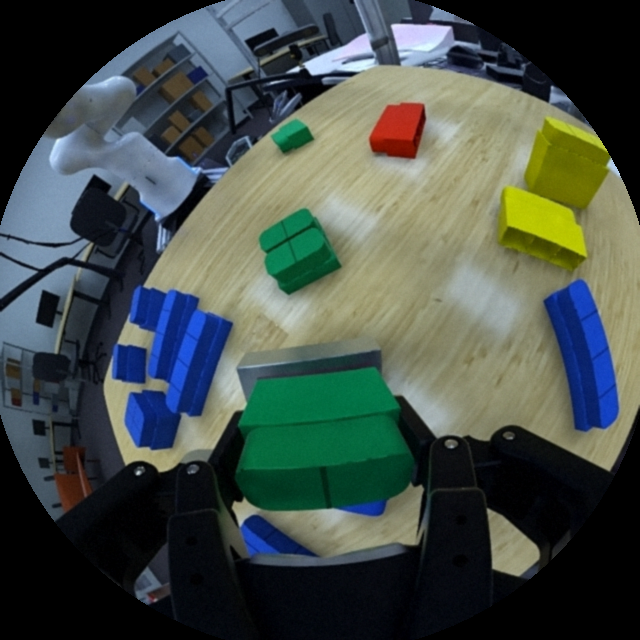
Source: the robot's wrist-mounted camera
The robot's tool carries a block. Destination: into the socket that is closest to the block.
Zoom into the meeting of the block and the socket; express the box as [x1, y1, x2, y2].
[130, 250, 410, 530]
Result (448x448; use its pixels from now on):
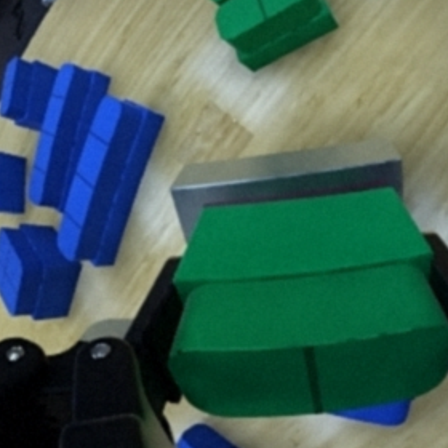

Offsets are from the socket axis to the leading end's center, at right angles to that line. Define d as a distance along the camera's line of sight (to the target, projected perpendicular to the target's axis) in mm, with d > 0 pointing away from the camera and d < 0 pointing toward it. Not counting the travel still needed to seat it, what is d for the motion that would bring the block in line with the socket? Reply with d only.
13.5

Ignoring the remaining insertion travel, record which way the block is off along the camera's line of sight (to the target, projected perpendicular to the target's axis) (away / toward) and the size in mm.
Toward, 13.5 mm

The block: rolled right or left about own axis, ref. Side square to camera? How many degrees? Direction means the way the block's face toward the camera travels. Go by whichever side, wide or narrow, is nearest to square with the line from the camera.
2 degrees left

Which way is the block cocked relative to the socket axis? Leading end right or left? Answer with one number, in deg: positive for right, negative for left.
0
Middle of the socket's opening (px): (300, 232)
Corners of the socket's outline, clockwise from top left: (216, 208), (375, 187), (378, 251), (233, 270)
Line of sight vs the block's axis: 33 degrees
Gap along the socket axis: 24.7 mm
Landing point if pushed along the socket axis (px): (299, 204)
